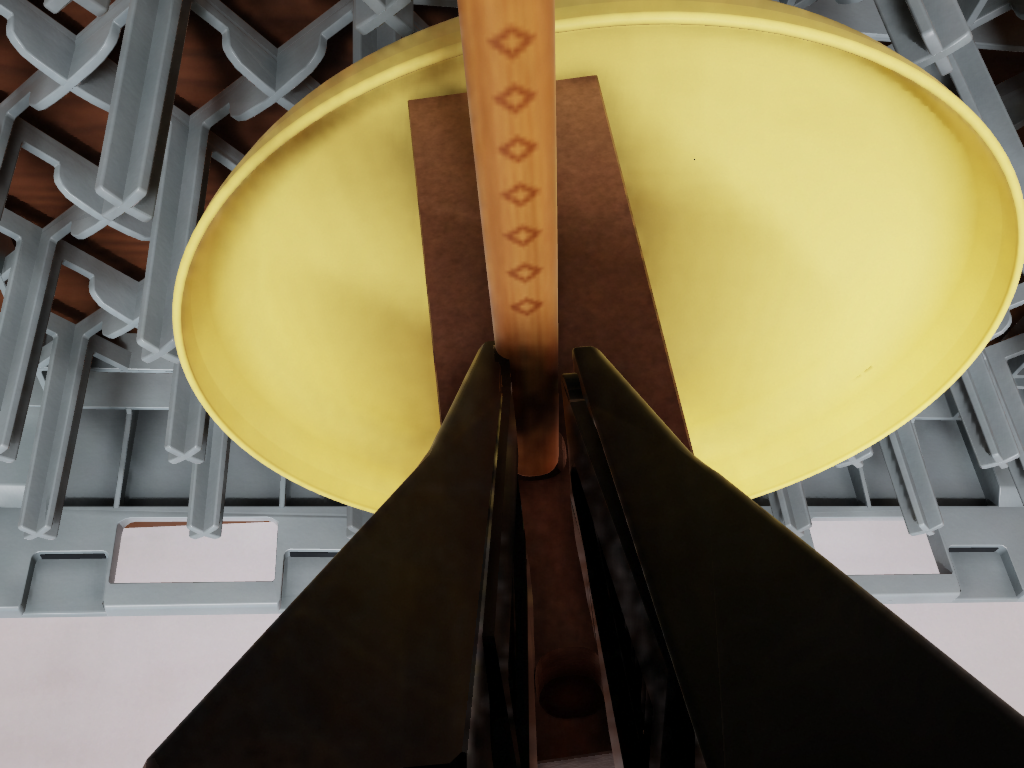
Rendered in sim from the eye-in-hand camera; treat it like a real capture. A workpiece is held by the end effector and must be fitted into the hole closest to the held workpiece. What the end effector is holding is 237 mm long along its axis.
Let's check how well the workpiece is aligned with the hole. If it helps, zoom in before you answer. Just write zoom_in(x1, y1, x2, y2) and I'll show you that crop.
zoom_in(430, 340, 670, 580)
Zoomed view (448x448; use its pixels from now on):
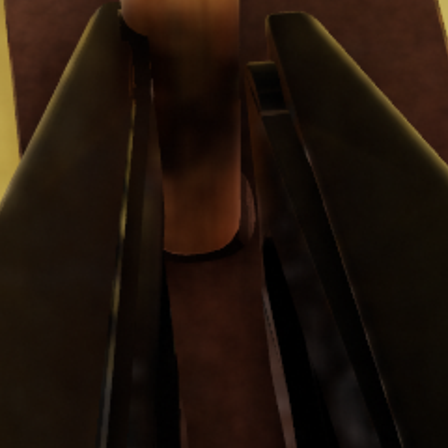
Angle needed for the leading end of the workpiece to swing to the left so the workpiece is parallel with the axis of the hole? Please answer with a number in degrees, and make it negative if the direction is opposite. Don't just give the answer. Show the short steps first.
Leading end at (192, 219)
10 mm back along its center line: (188, 151)
If it were straight, that would be at (186, 151)
The difference has a component of 2.2 px to the right
At about 14.07 px/mm, that's 2.2 / 14.07 = 0.2 mm
Its back end leans asin(0.2 / 10) = 1° that way, so its leading end points to the left
Answer: -1
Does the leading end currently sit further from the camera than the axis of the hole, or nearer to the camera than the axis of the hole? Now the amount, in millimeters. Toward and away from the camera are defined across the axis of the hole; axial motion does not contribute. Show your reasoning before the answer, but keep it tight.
Leading end at (192, 219), hole at (195, 210)
Gap along the axis ≈ 3.1 mm
Pushed straight in, it lands at (194, 238)
Its miss has a component of 28.1 px nearer to the camera
Scale that way ≈ 11.41 px/mm
Offset = 28.1 / 11.41 = 2.5 mm
Answer: Nearer, 2.5 mm
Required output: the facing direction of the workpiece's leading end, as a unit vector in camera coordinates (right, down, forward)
[0.05, 0.54, 0.84]
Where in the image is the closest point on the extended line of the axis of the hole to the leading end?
(194, 190)
